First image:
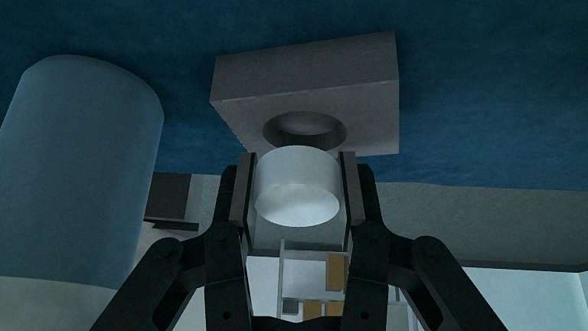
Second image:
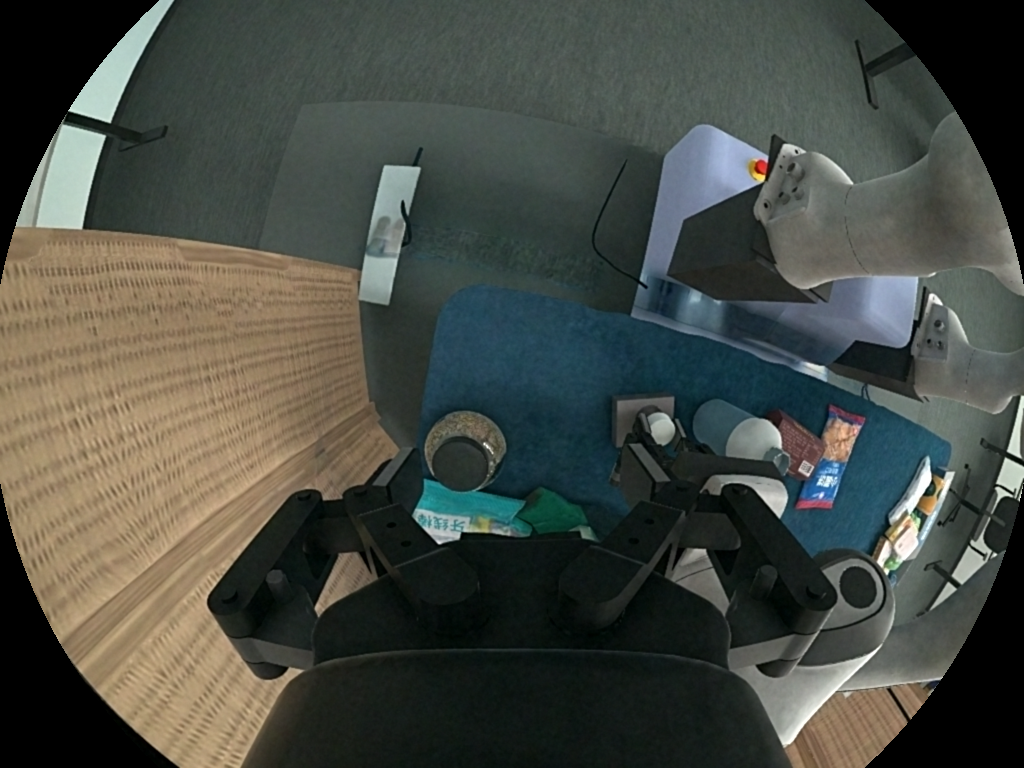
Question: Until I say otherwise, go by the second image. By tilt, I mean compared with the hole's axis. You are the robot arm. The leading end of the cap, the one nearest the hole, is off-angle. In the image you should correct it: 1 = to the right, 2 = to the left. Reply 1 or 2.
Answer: 2
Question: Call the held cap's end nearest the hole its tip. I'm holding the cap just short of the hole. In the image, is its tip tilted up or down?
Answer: Up
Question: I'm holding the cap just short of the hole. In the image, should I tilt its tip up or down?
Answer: Down
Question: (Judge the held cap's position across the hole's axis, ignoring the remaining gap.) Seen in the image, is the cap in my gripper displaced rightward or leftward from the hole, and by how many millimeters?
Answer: Rightward, 2 mm
